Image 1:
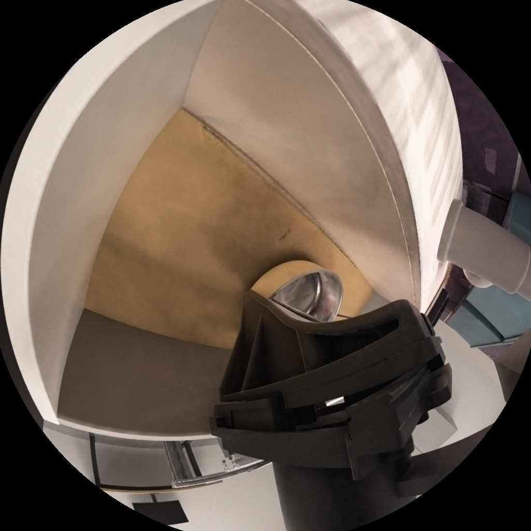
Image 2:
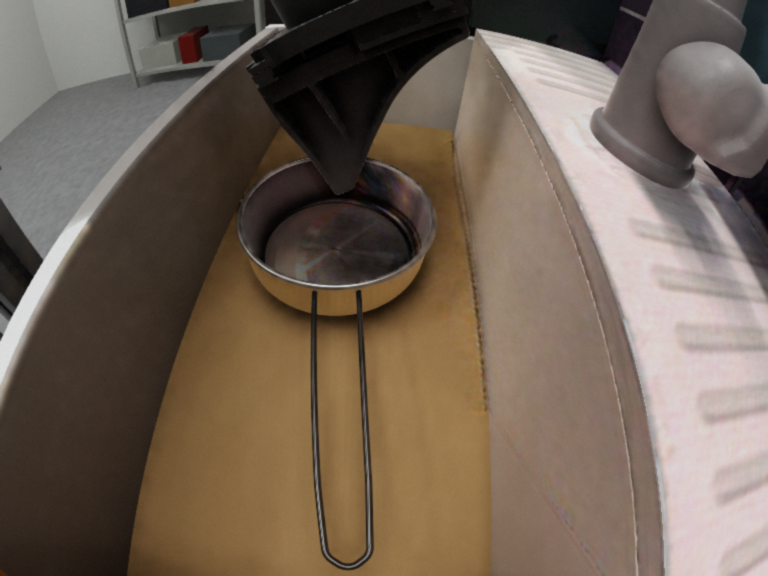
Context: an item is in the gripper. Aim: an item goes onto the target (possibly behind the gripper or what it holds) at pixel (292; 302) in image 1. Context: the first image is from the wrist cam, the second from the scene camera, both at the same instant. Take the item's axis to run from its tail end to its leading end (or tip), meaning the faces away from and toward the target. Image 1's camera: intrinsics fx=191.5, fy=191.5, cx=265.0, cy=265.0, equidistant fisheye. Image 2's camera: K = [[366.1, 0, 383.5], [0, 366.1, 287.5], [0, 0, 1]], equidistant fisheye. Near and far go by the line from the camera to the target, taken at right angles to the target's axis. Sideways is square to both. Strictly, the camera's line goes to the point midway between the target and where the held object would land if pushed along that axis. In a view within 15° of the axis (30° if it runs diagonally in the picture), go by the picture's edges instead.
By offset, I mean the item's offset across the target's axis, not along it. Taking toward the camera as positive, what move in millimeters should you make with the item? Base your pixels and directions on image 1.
-13.8 mm

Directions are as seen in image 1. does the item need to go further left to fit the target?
no

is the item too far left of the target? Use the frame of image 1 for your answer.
yes
